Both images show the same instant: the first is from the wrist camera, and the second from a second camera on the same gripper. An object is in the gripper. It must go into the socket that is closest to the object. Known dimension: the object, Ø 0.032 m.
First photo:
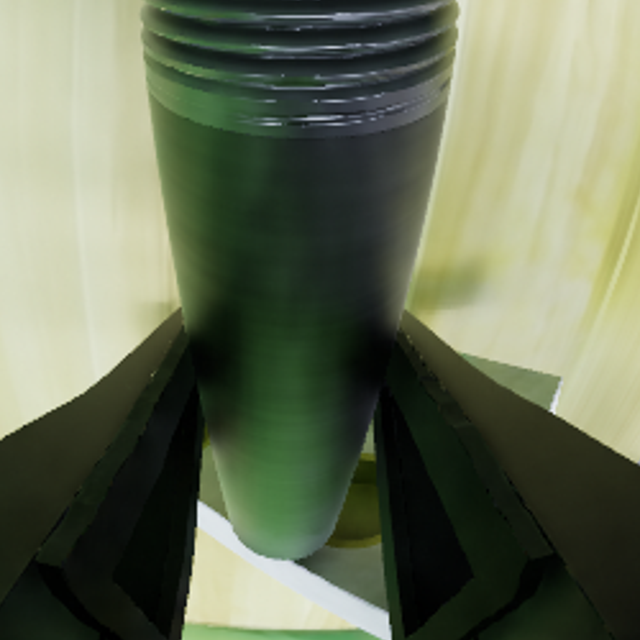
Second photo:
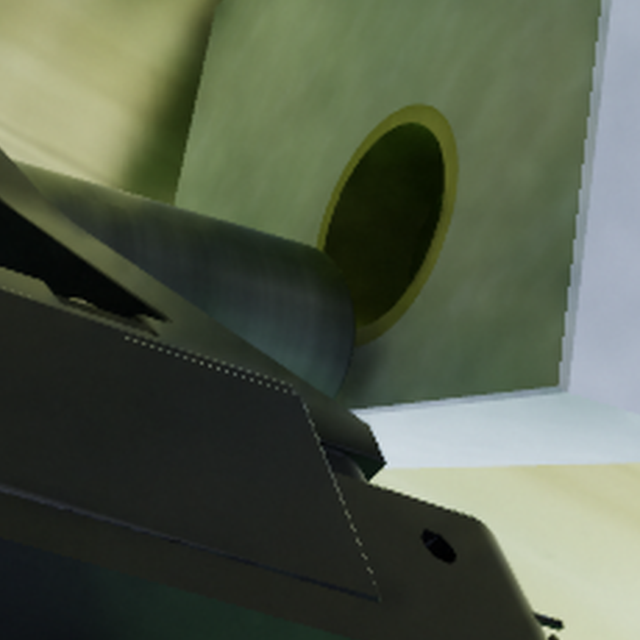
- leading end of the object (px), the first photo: (283, 512)
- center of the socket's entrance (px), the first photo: (354, 497)
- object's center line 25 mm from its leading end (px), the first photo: (284, 484)
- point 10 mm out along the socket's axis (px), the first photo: (352, 480)
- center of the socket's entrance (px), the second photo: (378, 225)
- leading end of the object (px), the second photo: (280, 341)
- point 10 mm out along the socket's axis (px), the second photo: (315, 206)
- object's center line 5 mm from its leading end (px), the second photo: (254, 334)
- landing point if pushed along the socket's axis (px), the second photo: (318, 352)
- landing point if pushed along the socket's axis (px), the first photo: (285, 522)
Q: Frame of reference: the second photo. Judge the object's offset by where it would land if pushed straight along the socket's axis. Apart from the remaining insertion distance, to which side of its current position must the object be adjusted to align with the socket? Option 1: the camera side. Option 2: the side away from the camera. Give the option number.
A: 1
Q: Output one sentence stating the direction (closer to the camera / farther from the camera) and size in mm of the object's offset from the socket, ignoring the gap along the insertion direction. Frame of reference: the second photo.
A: The object is 5.7 mm farther from the camera.
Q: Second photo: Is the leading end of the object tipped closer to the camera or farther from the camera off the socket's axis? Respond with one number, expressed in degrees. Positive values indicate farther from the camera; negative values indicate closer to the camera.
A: 17
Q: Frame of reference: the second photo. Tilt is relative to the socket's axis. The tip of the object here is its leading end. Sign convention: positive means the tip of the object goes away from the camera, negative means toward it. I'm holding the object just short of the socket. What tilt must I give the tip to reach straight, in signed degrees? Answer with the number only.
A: -17
